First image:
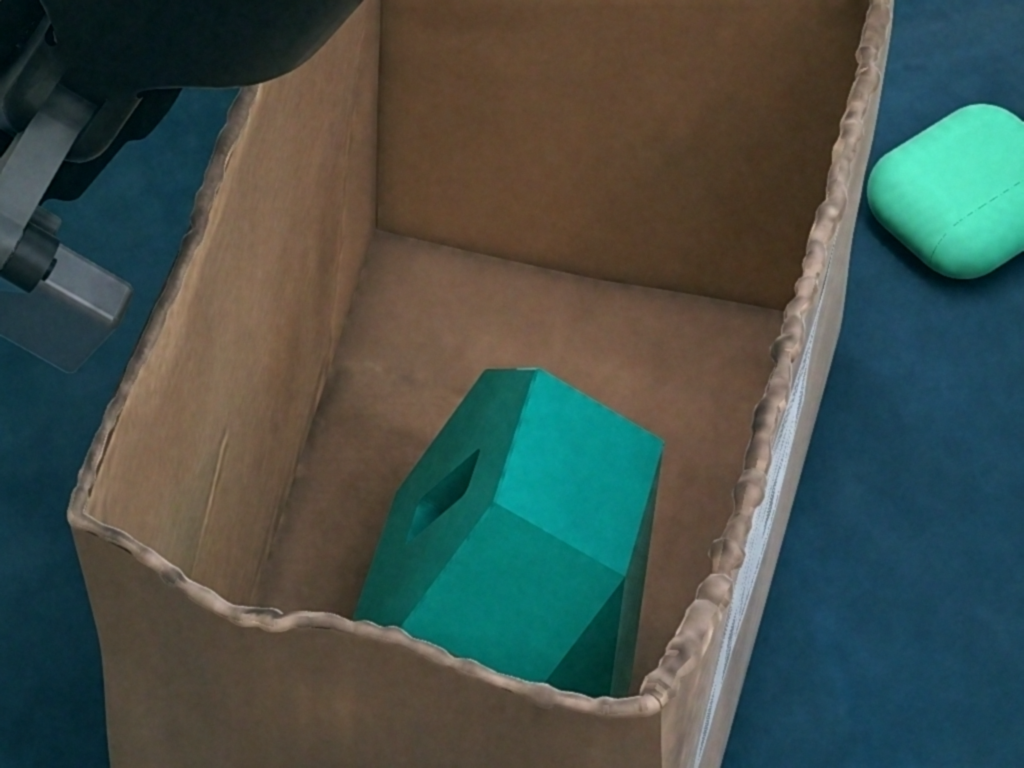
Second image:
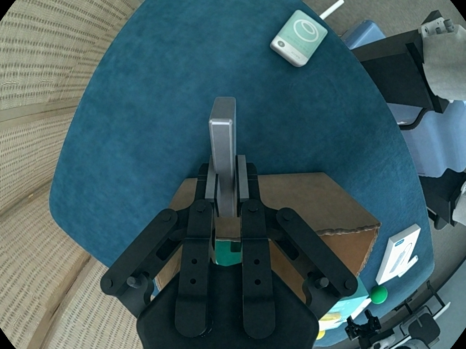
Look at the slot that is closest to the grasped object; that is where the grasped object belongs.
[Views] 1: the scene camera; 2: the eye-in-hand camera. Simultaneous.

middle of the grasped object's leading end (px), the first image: x=105, y=332
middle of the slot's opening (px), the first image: x=442, y=496
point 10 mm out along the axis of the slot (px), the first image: x=405, y=475
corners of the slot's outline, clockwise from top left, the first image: x=419, y=499, x=481, y=445, x=466, y=493, x=403, y=546
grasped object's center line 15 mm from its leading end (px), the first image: x=46, y=299
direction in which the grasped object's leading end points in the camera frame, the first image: [0.83, 0.49, 0.26]
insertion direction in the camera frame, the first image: [0.83, 0.48, 0.27]
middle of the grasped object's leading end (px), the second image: x=228, y=204
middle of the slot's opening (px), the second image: x=235, y=241
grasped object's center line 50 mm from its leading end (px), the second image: x=226, y=164
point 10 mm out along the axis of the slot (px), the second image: x=235, y=238
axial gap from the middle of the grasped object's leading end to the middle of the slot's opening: 86 mm
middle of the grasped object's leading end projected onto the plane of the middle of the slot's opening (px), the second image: x=231, y=240
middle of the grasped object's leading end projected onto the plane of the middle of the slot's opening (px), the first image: x=432, y=518
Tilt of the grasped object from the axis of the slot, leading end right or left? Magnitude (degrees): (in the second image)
left, 1 degree
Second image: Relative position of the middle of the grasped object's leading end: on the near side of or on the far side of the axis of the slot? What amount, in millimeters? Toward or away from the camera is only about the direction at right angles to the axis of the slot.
far side, 2 mm
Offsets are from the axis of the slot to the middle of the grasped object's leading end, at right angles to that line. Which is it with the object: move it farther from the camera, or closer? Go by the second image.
Move it closer to the camera, 2 mm.
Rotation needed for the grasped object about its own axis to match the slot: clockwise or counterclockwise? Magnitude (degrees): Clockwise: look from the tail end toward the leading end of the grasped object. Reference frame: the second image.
counterclockwise, 3 degrees
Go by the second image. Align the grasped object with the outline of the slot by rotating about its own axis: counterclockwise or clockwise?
counterclockwise
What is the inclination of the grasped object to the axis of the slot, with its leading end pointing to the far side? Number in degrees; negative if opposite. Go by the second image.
0
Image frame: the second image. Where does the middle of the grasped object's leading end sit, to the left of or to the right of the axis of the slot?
left
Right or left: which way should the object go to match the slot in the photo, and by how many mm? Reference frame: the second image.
Right, 5 mm
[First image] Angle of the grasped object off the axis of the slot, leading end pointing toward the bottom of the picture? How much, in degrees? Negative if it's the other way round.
0
